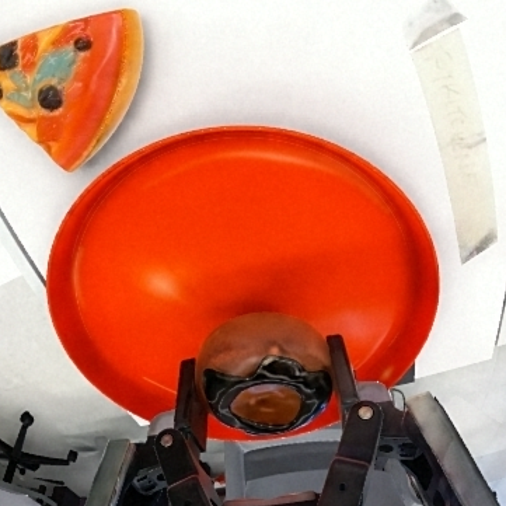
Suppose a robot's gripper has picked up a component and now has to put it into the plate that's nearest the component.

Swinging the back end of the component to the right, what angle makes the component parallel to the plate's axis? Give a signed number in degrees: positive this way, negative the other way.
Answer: 0
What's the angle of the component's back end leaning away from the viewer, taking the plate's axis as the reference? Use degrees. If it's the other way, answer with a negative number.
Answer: 1
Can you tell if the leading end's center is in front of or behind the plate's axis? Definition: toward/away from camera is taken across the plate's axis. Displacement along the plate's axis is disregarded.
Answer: Behind
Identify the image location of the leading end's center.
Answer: [263, 359]
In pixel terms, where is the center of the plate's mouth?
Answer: [242, 333]
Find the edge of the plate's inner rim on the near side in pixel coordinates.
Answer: [234, 126]
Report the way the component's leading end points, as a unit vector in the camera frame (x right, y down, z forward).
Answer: [-0.06, -0.69, 0.72]
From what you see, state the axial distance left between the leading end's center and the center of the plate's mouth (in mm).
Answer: 7.9
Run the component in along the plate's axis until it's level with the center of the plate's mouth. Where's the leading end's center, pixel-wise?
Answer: [263, 347]
